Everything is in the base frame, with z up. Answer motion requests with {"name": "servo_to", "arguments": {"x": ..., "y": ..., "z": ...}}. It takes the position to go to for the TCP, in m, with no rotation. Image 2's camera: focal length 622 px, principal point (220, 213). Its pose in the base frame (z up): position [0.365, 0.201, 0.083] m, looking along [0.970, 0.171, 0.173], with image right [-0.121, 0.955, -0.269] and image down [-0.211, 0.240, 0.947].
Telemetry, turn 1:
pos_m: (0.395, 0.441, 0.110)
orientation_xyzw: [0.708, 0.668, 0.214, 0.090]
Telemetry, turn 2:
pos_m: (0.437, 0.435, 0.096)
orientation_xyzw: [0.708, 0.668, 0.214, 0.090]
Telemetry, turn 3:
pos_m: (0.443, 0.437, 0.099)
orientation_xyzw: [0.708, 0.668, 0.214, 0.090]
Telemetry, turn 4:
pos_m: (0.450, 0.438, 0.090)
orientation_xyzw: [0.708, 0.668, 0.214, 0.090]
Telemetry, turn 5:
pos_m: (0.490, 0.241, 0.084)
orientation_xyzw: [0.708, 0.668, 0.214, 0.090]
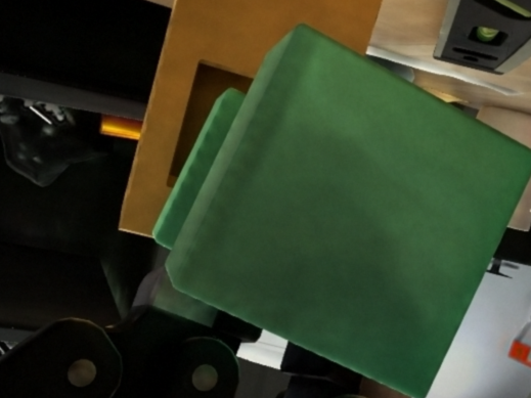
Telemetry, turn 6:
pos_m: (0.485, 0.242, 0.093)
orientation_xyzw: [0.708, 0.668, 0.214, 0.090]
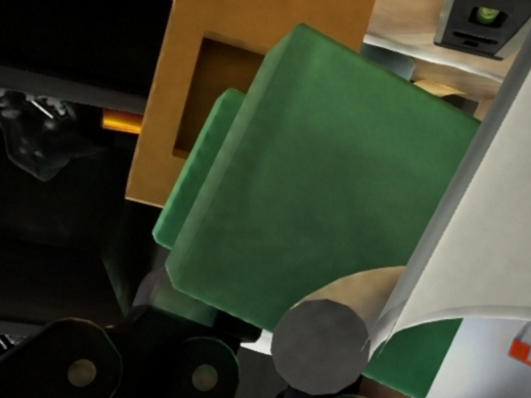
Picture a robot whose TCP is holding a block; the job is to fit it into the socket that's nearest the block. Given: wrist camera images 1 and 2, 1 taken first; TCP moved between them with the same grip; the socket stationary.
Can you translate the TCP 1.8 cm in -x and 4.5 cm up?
{"name": "servo_to", "arguments": {"x": 0.467, "y": 0.242, "z": 0.138}}
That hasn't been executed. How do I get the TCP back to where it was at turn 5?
{"name": "servo_to", "arguments": {"x": 0.490, "y": 0.241, "z": 0.084}}
